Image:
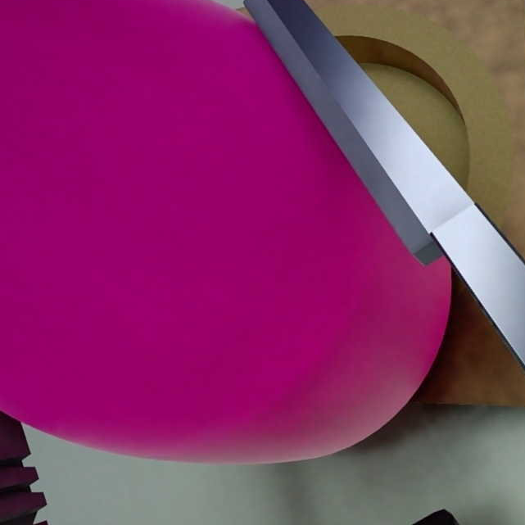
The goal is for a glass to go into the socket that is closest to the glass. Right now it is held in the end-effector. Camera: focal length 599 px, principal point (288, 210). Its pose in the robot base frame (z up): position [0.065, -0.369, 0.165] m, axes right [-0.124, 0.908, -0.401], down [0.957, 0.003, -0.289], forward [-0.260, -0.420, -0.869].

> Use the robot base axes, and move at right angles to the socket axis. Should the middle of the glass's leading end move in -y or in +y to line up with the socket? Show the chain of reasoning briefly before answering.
Move right ≈ 5.6 mm, along [-0.14, 0.99, 0.00]
Move down in the image ≈ -32.1 mm, along [0.99, 0.14, 0.00]
y: 5.6 × 0.99 + -32.1 × 0.14 = 1.0 mm
Answer: +y
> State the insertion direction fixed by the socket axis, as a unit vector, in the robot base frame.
[0.00, 0.00, -1.00]
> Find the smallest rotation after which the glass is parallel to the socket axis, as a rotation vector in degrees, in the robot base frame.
[-1, 1, 0]
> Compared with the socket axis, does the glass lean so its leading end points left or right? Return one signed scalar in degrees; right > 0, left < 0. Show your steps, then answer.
Leading end at (285, 284)
50 mm back along its center line: (168, 225)
If it were straight, that would be at (170, 232)
The difference has a component of 2.0 px left
At about 4.81 px/mm, that's 2.0 / 4.81 = 0.4 mm
Its back end leans asin(0.4 / 50) = 0° that way
Answer: 0
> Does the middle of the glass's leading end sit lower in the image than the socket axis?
yes
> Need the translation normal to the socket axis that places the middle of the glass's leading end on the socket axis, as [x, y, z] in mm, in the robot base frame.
[-32.6, 1.2, 0.0]
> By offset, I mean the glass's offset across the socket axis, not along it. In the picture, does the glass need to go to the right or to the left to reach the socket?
It needs to go to the right.
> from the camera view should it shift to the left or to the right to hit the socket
to the right
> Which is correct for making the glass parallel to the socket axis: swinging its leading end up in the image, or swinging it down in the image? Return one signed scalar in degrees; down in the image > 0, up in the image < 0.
-1
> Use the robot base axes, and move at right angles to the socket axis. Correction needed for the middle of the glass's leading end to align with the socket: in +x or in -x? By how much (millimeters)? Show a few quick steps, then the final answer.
Move right ≈ 5.6 mm, along [-0.14, 0.99, 0.00]
Move down in the image ≈ -32.1 mm, along [0.99, 0.14, 0.00]
x: 5.6 × -0.14 + -32.1 × 0.99 = -32.6 mm
Answer: -x, 32.6 mm
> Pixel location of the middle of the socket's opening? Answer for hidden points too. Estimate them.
(313, 169)
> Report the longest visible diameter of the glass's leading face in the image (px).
331 px
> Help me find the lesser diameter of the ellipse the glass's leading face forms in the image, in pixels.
294 px
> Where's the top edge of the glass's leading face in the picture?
(287, 137)
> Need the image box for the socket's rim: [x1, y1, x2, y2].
[185, 35, 468, 321]
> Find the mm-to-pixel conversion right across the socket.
3.5
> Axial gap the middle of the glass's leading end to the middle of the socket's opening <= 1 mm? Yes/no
no
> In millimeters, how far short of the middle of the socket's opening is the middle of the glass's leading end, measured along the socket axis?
6.1 mm
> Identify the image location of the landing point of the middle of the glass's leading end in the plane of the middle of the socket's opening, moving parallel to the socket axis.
(295, 288)
